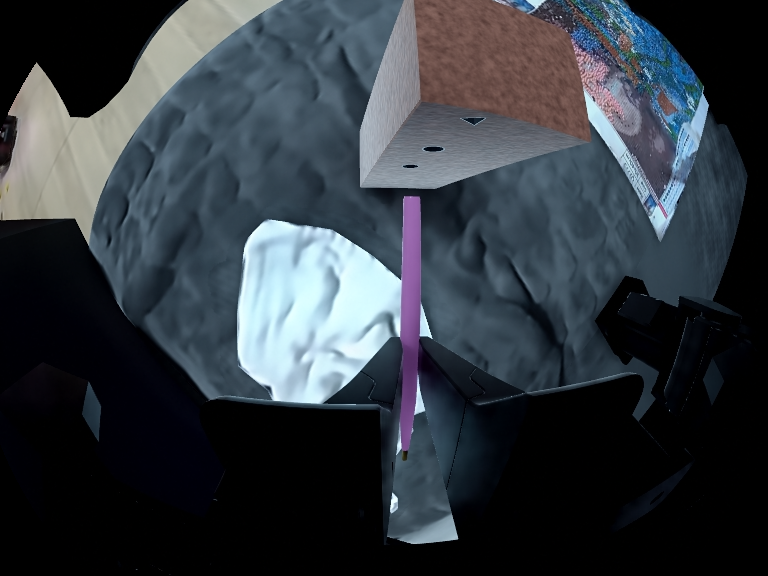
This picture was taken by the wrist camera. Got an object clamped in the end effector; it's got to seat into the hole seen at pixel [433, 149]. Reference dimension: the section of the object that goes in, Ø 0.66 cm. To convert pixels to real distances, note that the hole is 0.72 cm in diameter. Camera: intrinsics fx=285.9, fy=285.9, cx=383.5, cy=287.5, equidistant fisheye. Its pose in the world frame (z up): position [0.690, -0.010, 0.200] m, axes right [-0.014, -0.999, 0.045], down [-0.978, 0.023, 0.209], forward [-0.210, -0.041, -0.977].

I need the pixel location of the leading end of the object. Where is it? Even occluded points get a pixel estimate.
(411, 196)

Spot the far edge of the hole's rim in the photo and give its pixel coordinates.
(433, 151)

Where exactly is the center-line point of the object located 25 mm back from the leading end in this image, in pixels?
(411, 271)

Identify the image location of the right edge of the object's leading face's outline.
(420, 196)

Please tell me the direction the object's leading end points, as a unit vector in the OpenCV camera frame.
[-0.01, -0.95, -0.31]

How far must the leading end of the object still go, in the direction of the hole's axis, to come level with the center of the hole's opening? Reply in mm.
18.1 mm

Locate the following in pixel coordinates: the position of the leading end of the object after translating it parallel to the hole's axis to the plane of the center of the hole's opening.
(410, 142)

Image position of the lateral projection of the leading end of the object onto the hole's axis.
(434, 199)

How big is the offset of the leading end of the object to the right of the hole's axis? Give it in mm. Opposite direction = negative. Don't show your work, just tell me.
-7.6

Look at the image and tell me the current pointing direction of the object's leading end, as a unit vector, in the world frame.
[0.99, 0.00, 0.11]

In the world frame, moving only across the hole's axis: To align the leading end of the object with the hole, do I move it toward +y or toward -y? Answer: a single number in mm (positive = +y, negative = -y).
-9.0

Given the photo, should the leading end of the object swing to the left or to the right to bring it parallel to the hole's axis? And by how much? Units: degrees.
1° left

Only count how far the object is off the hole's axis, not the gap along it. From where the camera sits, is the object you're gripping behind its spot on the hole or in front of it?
In front

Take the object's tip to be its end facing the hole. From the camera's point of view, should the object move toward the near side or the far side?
Toward the far side.

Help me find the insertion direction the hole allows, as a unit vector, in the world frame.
[1.00, 0.00, 0.00]

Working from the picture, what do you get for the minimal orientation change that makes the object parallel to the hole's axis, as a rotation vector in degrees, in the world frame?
[0, 6, 0]

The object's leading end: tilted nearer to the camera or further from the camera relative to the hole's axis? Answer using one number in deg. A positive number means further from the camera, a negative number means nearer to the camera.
-6

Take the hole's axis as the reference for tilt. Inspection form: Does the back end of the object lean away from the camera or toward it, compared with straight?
The back end leans 6° away from the camera.
